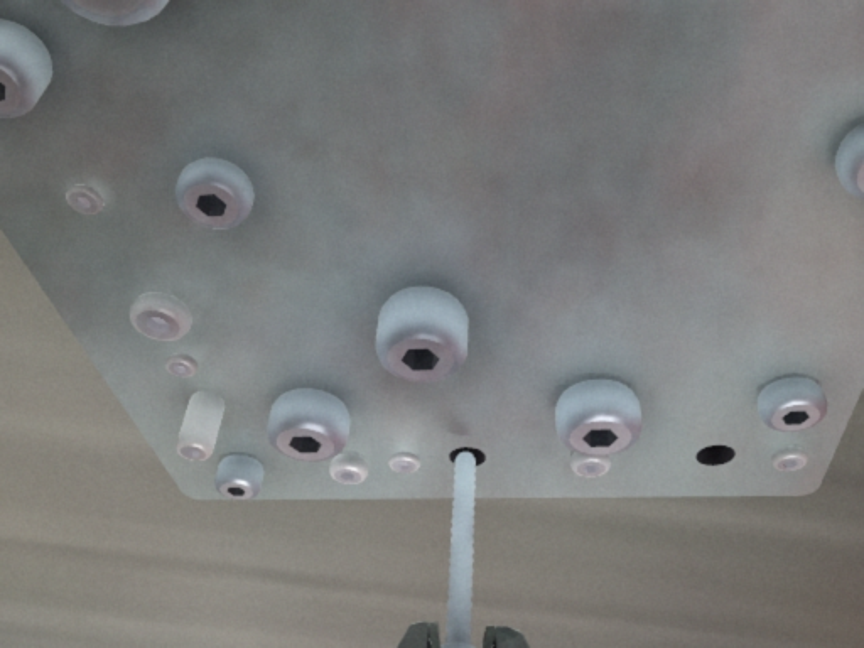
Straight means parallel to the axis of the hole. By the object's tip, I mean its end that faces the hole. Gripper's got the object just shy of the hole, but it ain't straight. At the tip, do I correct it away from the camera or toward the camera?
Toward
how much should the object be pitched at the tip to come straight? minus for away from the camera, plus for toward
+18°
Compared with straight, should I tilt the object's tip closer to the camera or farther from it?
Closer to the camera.
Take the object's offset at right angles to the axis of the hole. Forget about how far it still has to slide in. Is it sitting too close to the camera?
Yes
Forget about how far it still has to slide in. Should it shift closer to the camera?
No
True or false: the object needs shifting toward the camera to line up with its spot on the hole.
False
